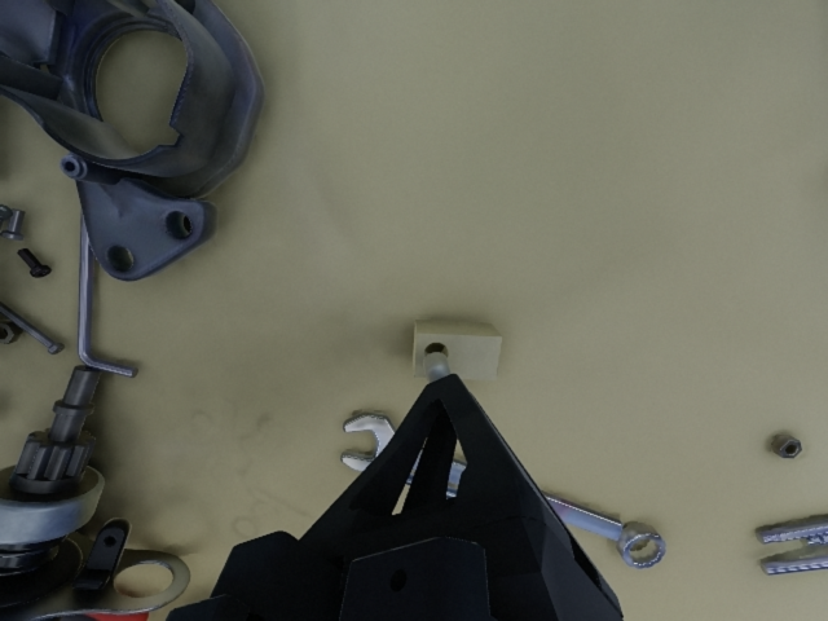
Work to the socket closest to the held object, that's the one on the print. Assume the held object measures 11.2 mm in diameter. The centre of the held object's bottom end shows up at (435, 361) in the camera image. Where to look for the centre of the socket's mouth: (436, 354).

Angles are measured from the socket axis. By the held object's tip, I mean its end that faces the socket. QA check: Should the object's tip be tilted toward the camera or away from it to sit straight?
The tip should be tilted 20° away from the camera.

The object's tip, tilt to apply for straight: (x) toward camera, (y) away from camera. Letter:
y
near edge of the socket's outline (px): (433, 342)
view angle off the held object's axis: 43°
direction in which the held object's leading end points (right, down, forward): [-0.10, -0.56, 0.82]
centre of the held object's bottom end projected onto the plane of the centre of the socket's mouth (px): (433, 354)
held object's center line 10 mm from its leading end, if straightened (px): (437, 370)
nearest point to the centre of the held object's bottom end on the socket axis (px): (437, 361)
